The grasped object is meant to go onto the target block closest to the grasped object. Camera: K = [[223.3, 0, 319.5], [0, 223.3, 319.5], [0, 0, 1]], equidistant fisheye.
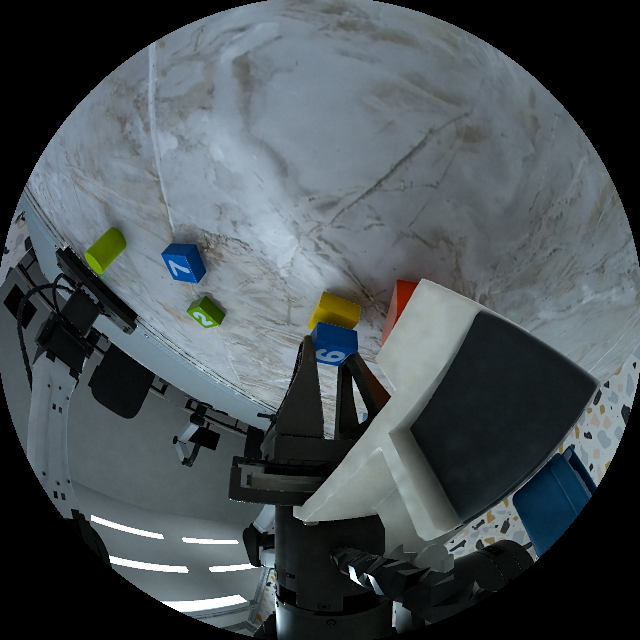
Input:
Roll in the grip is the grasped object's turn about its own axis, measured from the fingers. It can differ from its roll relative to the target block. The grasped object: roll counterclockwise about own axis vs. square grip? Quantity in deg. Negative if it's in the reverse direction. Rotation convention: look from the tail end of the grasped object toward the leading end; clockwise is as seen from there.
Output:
-1.0
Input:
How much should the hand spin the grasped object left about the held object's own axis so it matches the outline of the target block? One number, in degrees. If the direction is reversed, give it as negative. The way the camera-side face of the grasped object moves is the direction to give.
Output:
2.0
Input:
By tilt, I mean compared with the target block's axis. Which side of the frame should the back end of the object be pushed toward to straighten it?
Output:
Left
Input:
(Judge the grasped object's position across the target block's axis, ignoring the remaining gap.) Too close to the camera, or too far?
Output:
Too far.
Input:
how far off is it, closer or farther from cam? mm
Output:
farther, 3 mm
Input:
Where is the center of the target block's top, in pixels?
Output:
(331, 325)
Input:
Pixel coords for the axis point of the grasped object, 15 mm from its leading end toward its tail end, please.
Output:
(330, 355)
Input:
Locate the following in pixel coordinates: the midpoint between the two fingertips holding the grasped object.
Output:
(327, 343)
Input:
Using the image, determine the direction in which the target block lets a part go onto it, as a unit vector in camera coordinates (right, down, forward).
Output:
[0.21, -0.78, 0.59]
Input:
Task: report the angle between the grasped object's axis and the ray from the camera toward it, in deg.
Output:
57.1 degrees
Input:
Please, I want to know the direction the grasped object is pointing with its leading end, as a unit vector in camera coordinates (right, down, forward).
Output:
[0.04, -0.80, 0.60]
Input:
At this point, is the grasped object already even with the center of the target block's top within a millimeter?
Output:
no
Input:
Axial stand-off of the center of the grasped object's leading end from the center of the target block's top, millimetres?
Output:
6 mm
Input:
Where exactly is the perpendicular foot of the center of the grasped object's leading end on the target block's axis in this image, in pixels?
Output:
(329, 333)
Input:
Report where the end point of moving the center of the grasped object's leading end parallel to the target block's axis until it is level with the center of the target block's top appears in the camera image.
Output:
(332, 328)
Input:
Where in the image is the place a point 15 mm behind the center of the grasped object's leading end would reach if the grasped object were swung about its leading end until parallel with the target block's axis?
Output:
(326, 355)
